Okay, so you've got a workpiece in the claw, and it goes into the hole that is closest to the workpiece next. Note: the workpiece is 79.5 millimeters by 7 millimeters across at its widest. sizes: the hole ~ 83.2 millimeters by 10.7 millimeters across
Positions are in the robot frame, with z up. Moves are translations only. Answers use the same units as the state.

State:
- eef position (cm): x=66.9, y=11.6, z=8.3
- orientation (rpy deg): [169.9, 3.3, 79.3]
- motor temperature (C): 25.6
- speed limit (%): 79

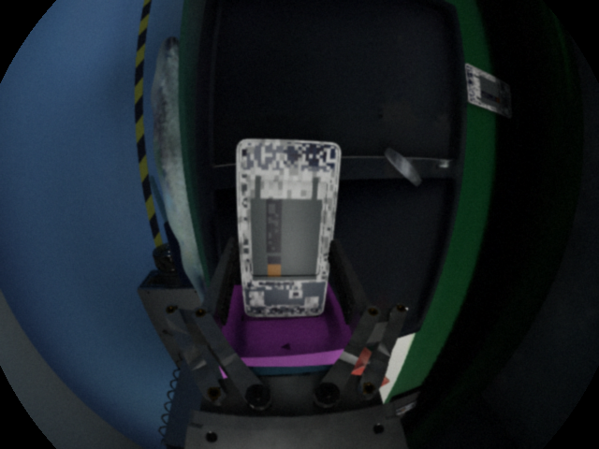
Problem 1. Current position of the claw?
x=66.9, y=11.6, z=8.3
